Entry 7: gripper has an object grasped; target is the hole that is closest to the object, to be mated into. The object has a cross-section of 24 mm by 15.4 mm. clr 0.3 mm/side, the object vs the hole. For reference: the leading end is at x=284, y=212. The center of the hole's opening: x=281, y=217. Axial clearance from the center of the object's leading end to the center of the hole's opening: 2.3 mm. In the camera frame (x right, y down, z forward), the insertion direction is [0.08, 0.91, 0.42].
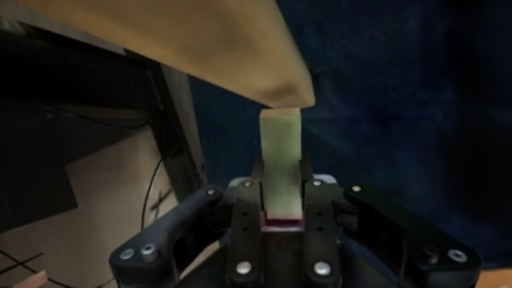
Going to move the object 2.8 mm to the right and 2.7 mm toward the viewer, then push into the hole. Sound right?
Not yet. That move goes the wrong way. Turn the object 5 deg anticlockwise, as seen from its back end. Move the object 2.8 mm to the left and 2.7 mm toward the viewer. Then guide it straight in.
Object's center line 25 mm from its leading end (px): x=283, y=182
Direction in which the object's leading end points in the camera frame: [0.08, 0.91, 0.41]
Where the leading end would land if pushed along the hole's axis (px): x=285, y=214
